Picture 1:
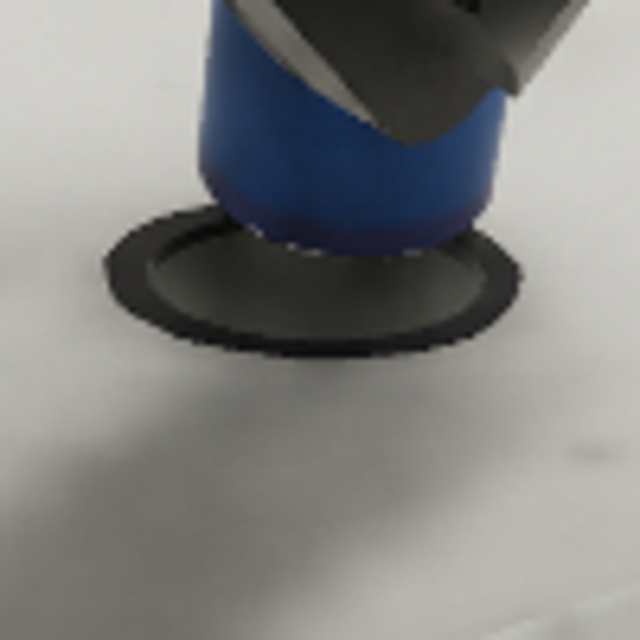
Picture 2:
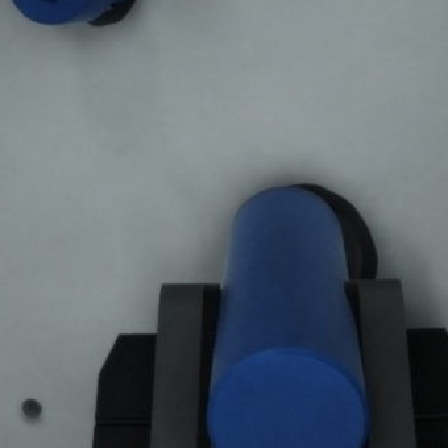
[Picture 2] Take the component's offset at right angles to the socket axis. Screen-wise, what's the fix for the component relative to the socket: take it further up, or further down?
Take it further down on the screen.
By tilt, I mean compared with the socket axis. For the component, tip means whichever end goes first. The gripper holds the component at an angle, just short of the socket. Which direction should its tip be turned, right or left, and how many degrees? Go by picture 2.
Right, 13 degrees
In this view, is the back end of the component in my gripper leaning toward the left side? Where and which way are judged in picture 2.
No
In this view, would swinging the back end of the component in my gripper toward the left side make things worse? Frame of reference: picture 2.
No
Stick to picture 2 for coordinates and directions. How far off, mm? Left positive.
1.6 mm
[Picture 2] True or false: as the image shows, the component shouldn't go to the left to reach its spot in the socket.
True
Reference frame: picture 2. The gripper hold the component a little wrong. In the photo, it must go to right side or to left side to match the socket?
Right side
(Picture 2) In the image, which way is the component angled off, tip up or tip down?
Tip up
